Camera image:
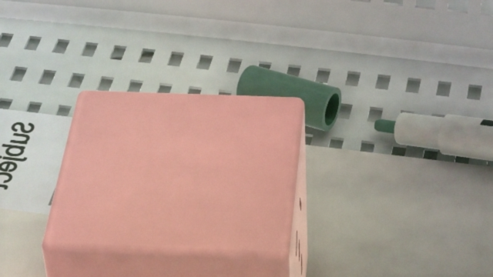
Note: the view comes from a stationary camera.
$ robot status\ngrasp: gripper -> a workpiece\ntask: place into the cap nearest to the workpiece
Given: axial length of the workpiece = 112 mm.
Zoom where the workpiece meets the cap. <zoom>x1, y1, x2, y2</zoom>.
<zoom>260, 20, 480, 240</zoom>
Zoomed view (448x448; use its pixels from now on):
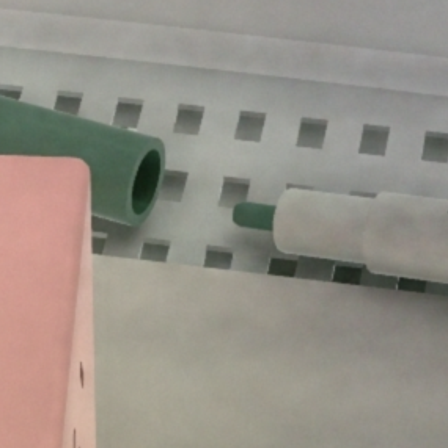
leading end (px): (233, 213)
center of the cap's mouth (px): (146, 182)
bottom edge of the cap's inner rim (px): (136, 215)
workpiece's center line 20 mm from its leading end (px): (358, 229)
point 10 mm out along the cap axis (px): (207, 198)
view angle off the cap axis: 70°
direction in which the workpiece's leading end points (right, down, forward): [-0.89, -0.13, 0.44]
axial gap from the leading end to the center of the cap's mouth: 1.2 cm
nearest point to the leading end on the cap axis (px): (218, 201)
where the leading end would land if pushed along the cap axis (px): (161, 193)
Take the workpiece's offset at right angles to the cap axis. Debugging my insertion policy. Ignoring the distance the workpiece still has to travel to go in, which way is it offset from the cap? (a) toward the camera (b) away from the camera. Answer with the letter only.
b
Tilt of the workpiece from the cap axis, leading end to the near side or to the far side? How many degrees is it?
3° to the far side
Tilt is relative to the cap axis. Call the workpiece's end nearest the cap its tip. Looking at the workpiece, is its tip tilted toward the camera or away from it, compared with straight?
away
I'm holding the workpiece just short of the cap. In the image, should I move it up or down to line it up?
up
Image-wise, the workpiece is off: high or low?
Low
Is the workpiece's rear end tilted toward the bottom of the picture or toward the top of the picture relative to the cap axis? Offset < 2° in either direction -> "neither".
up
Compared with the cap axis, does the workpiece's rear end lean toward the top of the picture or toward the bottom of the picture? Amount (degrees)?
7° up
